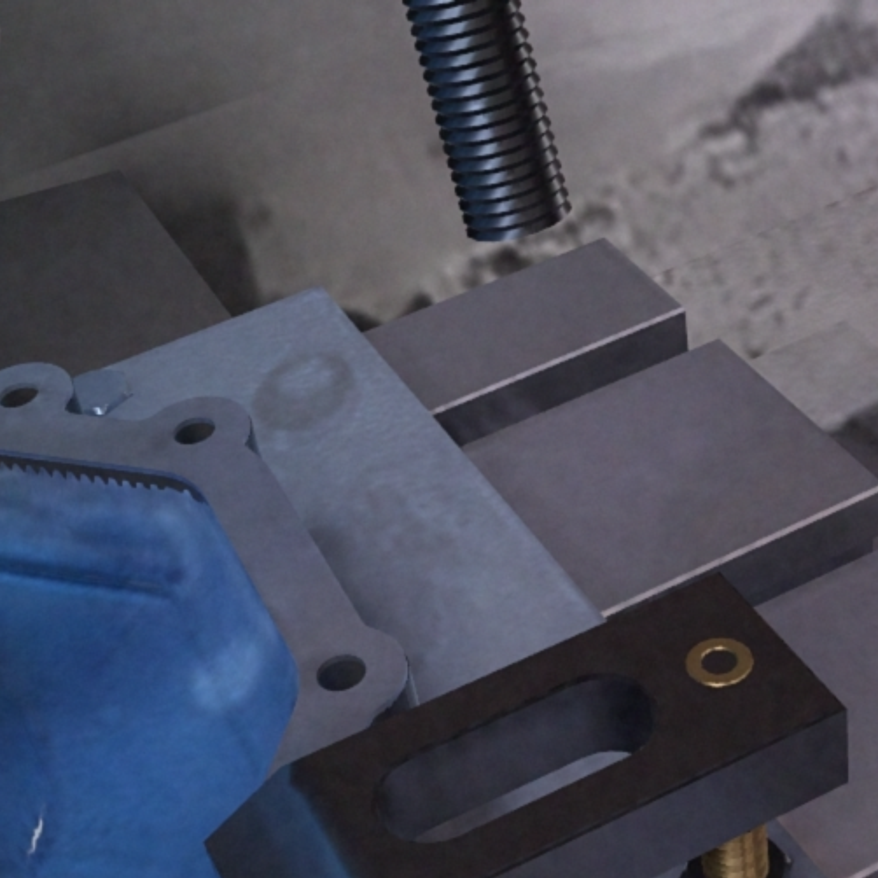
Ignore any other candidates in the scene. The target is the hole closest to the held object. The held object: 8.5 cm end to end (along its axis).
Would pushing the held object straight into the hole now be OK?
No. Swing the held object's top 5° right and 12° closer to the camera, pivoting on its lower end. Move the held object 13 mm left and 14 mm closer to the camera. Then push it straight in.
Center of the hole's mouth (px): (519, 754)
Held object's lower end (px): (518, 219)
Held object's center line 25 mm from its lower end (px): (471, 39)
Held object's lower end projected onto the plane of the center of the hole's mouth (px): (589, 679)
